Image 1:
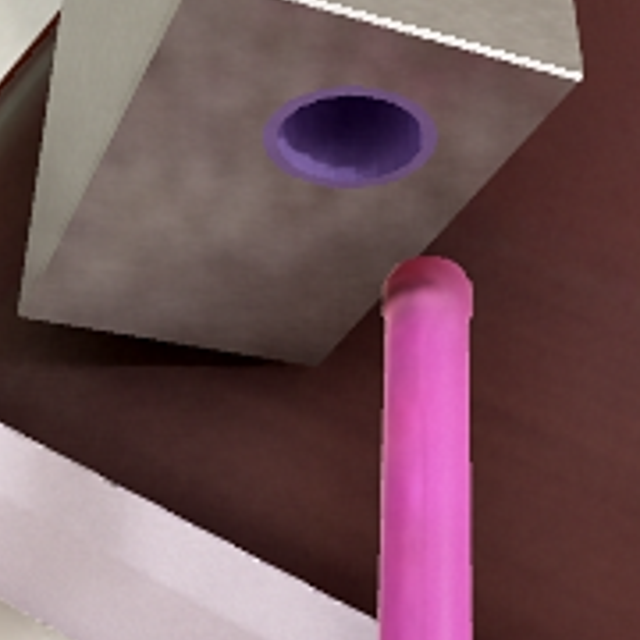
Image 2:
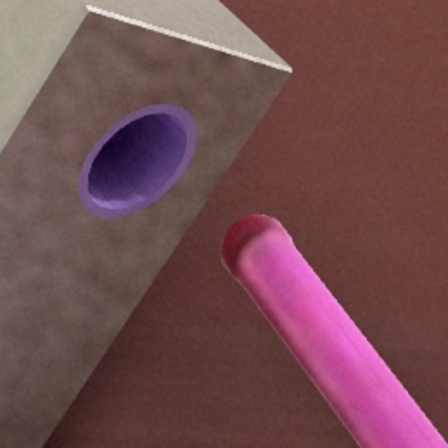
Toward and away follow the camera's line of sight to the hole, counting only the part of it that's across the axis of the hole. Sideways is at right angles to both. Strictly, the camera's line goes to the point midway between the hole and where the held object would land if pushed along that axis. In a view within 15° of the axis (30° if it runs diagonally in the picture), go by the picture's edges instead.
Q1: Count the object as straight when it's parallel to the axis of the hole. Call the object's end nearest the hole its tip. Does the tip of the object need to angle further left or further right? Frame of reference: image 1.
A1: Further left
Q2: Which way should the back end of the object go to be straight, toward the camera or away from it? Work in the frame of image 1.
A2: Toward the camera, by 4.9°.
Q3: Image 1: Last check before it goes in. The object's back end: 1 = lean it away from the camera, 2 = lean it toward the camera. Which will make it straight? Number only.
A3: 2
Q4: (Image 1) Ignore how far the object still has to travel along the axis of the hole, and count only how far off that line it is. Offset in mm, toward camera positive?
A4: -2 mm
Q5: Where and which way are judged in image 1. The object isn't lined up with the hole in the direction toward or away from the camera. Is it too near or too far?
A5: Too far
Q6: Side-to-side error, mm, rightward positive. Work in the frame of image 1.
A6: 7 mm
